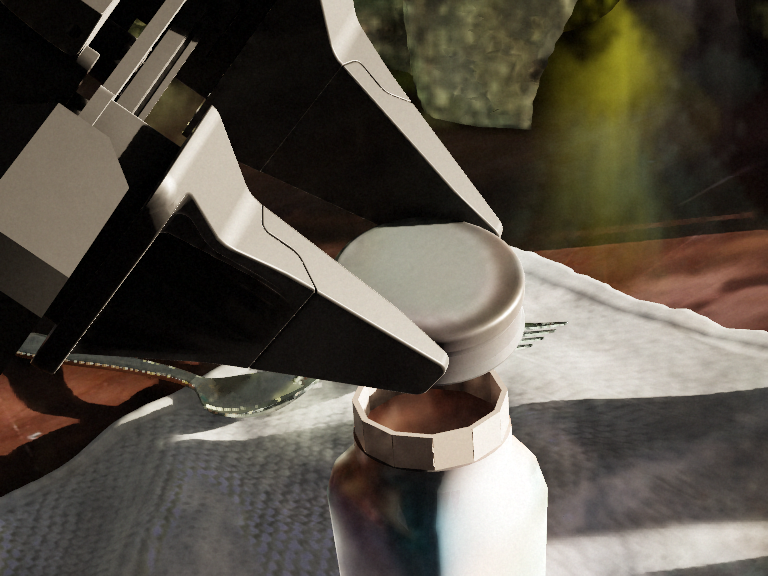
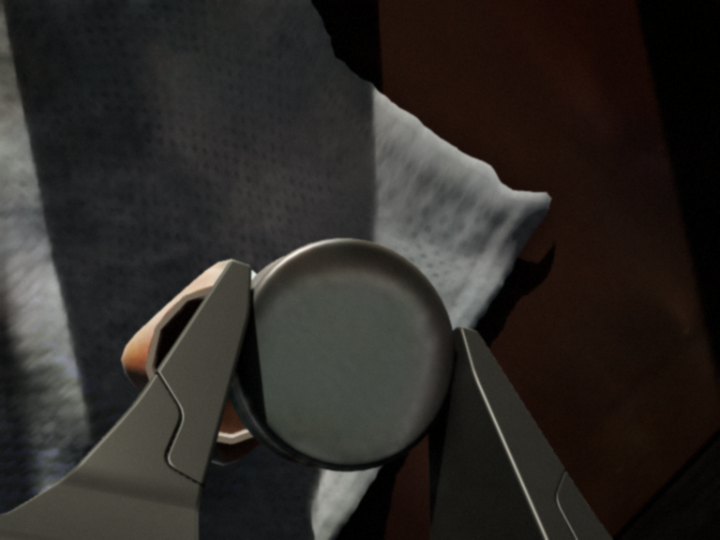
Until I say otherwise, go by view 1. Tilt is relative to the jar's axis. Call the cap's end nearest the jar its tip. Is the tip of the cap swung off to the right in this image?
No.
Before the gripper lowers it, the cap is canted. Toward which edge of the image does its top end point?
Right
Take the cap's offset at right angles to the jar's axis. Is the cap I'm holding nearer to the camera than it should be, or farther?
It's nearer than it should be.
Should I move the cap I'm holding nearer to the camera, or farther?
I should move it farther.
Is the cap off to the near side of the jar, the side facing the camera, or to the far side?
near
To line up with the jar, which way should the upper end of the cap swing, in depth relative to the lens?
Away from the lens
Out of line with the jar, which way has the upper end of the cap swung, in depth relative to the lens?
Toward the lens
